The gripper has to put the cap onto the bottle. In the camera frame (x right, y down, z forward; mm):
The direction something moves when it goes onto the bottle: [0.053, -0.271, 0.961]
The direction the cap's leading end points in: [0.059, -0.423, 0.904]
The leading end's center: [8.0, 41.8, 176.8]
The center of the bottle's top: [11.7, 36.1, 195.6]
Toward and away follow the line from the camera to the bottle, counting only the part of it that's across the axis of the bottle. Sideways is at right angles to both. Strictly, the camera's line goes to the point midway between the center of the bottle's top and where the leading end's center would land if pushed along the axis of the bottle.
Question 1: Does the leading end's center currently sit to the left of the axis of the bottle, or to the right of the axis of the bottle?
left

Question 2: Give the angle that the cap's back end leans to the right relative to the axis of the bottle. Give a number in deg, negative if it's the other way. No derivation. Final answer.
0

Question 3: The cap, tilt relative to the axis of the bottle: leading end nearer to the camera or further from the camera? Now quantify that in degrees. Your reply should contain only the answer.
9° nearer

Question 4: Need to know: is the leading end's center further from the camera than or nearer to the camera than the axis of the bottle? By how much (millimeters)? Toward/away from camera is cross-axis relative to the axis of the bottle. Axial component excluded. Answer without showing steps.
0.4 mm further
